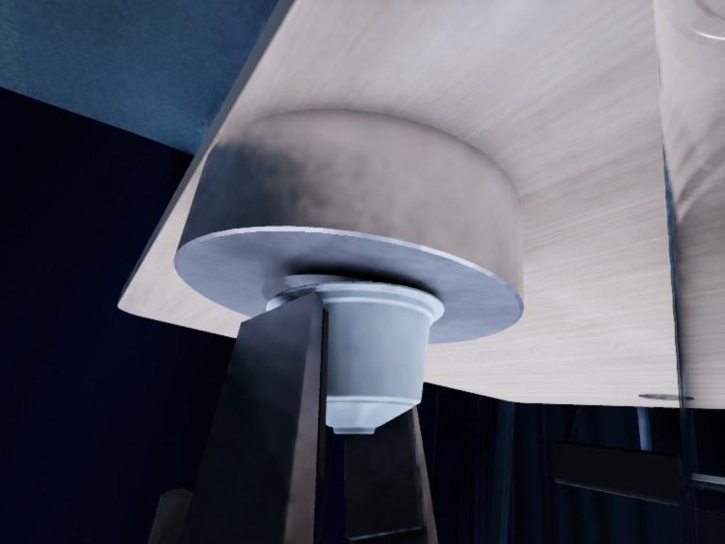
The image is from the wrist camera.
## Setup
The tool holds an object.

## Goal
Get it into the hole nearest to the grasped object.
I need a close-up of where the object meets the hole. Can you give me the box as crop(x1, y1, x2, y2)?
crop(100, 70, 520, 490)
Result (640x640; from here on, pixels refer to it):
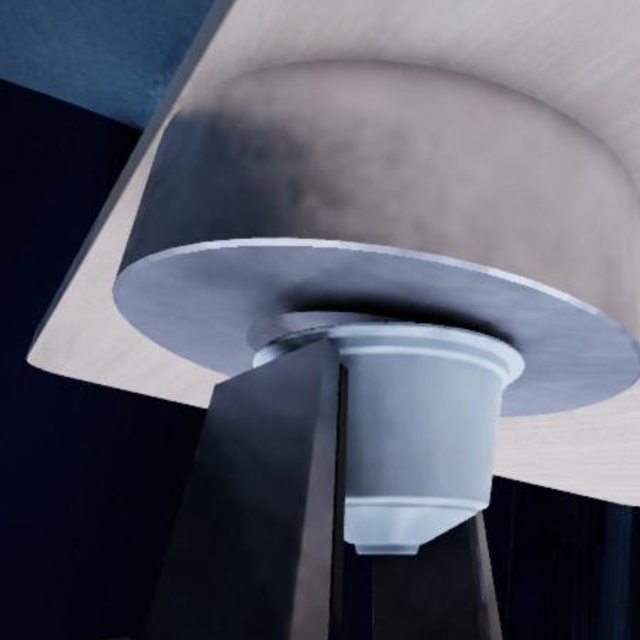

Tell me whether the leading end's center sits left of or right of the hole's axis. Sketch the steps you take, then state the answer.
Leading end at (389, 363), hole at (377, 360)
Gap along the axis ≈ 4.1 mm
Pushed straight in, it lands at (391, 344)
Its miss has a component of 12.3 px right
Scale that way ≈ 4.59 px/mm
Offset = 12.3 / 4.59 = 2.7 mm
Final answer: right

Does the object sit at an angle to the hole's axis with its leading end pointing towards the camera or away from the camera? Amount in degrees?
away, 1 deg

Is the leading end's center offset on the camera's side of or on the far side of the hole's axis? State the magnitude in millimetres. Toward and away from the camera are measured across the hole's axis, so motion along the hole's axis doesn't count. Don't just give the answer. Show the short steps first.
Leading end at (389, 363), hole at (377, 360)
Gap along the axis ≈ 4.1 mm
Pushed straight in, it lands at (391, 344)
Its miss has a component of 18.1 px towards the camera
Scale that way ≈ 1.32 px/mm
Offset = 18.1 / 1.32 = 13.7 mm
Final answer: camera's side, 13.7 mm

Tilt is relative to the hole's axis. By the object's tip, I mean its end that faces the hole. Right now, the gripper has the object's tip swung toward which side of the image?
Left

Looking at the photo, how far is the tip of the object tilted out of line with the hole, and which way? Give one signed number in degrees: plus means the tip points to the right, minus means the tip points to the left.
-7°

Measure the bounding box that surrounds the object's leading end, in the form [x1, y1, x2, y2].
[253, 315, 523, 395]

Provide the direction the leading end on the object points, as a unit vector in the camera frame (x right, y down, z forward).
[0.00, -0.93, 0.37]
